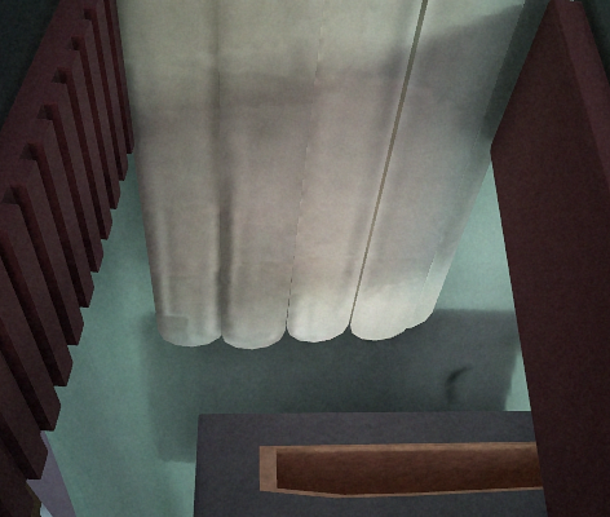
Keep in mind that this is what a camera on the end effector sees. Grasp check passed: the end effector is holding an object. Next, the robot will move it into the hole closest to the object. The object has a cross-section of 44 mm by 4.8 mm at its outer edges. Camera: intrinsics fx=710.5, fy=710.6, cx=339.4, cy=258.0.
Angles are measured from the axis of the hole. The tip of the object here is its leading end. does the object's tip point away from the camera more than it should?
yes

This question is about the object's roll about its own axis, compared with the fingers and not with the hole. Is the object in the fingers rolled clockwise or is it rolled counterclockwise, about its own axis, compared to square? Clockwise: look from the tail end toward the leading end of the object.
Counterclockwise

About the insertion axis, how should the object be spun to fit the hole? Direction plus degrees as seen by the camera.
CW 3°

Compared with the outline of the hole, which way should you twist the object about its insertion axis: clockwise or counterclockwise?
Twist it clockwise.

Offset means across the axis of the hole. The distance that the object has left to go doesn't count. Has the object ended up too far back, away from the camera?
Yes

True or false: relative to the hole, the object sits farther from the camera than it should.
True

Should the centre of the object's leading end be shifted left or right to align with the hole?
Right

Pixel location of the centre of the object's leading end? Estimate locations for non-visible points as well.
(295, 334)

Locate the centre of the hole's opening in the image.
(425, 468)

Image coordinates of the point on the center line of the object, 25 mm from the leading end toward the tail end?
(308, 237)

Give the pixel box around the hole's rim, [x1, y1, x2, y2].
[276, 443, 566, 494]

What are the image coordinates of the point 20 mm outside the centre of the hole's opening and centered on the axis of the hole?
(458, 404)

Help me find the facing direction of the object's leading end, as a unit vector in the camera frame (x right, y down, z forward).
[-0.12, 0.63, 0.77]

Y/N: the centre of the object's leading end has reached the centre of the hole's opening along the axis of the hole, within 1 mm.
No

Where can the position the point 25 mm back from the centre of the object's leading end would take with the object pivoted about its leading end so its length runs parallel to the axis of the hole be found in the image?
(310, 231)

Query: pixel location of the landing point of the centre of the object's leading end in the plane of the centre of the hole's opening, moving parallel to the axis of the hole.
(292, 355)
